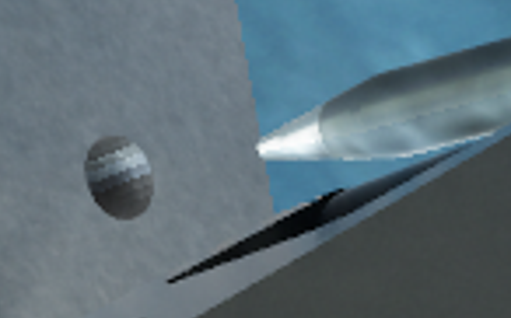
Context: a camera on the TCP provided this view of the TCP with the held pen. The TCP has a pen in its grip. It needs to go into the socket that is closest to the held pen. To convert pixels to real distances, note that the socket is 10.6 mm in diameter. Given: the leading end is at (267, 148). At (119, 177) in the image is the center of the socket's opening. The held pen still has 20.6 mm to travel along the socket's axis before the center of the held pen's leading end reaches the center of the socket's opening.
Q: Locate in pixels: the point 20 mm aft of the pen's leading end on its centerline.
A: (389, 115)
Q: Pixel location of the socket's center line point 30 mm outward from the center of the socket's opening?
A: (307, 105)
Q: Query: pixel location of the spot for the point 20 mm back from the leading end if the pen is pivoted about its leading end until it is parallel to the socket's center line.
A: (399, 98)
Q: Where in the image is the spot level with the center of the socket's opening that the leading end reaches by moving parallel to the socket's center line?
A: (140, 195)
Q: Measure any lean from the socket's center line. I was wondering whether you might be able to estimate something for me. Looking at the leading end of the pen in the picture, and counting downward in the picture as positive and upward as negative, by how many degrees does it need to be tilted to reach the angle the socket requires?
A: +4°
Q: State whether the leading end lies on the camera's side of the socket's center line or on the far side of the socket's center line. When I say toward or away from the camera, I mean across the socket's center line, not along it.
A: far side
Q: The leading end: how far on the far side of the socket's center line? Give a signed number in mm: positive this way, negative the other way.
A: 2
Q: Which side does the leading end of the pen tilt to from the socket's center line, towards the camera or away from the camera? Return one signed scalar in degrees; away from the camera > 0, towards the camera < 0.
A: 8
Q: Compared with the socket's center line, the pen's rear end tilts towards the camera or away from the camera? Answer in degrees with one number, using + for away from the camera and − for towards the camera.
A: -8
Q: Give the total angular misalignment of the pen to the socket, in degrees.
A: 9
